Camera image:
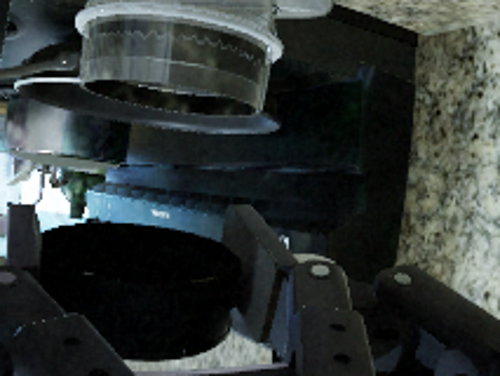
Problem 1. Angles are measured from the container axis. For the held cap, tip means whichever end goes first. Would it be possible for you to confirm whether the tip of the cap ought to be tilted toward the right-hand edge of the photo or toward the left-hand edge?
It ought to be tilted toward the right-hand edge.
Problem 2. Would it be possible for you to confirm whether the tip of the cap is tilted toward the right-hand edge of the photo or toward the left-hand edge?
It is tilted toward the left-hand edge.
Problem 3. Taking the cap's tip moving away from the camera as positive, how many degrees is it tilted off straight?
-10.7°
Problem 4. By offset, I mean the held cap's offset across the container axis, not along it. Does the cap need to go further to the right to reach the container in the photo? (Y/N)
Y
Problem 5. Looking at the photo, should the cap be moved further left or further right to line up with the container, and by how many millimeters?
Further right, 3 mm
